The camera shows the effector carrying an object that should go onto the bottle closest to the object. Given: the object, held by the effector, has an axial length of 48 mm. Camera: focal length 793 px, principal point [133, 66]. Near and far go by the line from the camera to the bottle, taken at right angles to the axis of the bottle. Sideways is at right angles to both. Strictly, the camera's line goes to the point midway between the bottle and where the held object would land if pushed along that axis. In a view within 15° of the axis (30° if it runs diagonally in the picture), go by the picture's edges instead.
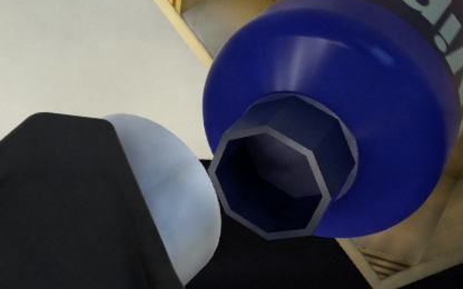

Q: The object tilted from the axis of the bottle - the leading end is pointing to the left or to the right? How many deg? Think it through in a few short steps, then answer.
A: Leading end at [142, 196]
10 mm back along its center line: [105, 225]
If it were straight, that would be at [108, 227]
The difference has a component of 4.0 px to the left
At about 6.68 px/mm, that's 4.0 / 6.68 = 0.6 mm
Its rear end leans asin(0.6 / 10) = 3° that way, so its leading end points to the right
Answer: 3° right
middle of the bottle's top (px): [266, 184]
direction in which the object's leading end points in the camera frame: [0.57, -0.31, 0.76]
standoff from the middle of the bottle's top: 24.1 mm
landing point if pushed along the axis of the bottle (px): [210, 133]
